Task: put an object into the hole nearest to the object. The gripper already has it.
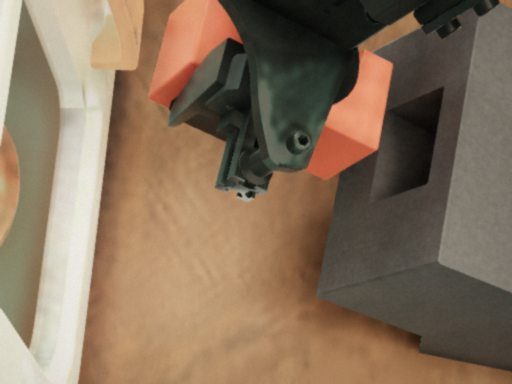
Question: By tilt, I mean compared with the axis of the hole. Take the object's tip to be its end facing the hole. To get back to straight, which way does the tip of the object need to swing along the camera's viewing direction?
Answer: Away from the camera
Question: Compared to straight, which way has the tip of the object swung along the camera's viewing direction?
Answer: Toward the camera
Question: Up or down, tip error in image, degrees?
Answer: Down 2°
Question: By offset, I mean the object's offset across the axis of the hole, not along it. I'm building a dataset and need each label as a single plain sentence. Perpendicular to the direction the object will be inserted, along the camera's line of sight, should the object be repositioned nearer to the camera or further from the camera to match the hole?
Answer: It should be repositioned nearer to the camera.
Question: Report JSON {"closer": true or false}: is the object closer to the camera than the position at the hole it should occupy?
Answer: {"closer": false}
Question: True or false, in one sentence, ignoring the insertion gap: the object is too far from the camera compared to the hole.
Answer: True, it is too far from the camera.
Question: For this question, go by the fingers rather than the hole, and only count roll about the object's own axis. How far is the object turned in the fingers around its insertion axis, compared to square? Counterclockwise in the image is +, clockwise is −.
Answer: 2°
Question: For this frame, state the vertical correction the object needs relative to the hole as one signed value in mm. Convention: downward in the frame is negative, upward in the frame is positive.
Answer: -0.7 mm
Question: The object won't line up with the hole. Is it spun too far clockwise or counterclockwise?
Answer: It's spun 6° too far counterclockwise.
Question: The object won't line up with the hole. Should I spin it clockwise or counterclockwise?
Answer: Spin it 6° clockwise.
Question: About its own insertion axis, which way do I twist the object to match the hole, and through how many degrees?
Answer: Clockwise, through 6 degrees.
